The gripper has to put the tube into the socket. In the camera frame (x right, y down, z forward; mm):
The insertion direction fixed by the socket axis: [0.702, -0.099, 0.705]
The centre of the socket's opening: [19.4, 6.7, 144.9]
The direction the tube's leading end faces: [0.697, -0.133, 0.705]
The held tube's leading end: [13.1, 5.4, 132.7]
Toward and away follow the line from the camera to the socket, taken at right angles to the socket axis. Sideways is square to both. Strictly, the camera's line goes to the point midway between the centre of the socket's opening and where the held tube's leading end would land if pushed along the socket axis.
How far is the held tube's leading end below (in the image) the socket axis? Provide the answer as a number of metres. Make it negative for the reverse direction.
-0.0017
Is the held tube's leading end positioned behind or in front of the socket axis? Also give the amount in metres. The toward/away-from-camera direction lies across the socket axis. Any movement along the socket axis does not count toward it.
0.0046 m in front
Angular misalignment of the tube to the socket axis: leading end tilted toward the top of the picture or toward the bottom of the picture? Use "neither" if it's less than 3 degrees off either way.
neither
